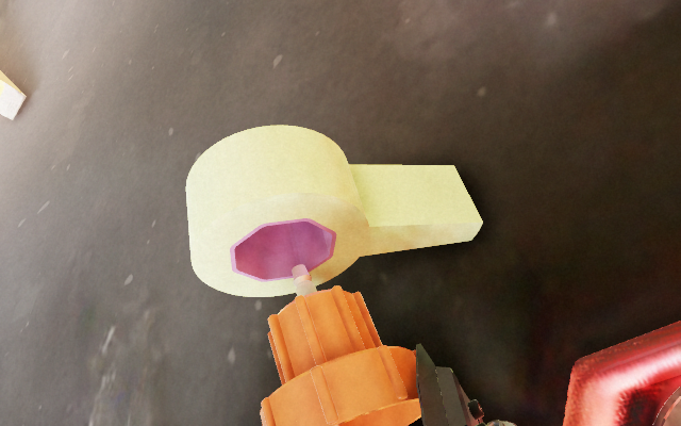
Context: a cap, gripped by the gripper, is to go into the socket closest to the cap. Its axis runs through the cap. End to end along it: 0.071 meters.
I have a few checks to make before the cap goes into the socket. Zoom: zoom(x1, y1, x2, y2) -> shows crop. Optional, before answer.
zoom(170, 136, 460, 426)
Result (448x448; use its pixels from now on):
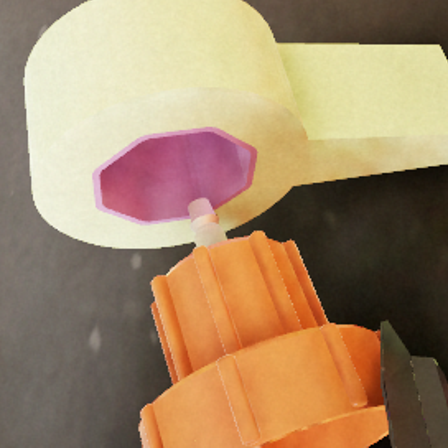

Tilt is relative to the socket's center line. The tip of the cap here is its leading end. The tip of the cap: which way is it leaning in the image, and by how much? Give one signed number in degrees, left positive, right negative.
6°

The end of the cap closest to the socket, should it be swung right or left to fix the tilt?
It should be swung right.

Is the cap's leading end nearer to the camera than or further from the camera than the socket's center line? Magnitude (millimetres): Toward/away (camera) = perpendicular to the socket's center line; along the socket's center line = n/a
Further, 7 mm

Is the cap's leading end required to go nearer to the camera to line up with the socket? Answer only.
Yes

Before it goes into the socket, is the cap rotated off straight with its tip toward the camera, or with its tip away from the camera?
It's rotated with its tip toward the camera.

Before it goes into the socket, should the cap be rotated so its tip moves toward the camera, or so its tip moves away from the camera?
It should be rotated so its tip moves away from the camera.
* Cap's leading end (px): [198, 204]
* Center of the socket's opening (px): [176, 179]
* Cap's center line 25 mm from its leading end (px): [226, 284]
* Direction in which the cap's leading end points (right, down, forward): [-0.34, -0.77, 0.54]
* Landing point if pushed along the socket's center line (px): [195, 190]
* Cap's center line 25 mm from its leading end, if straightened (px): [216, 285]
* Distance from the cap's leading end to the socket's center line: 9 mm
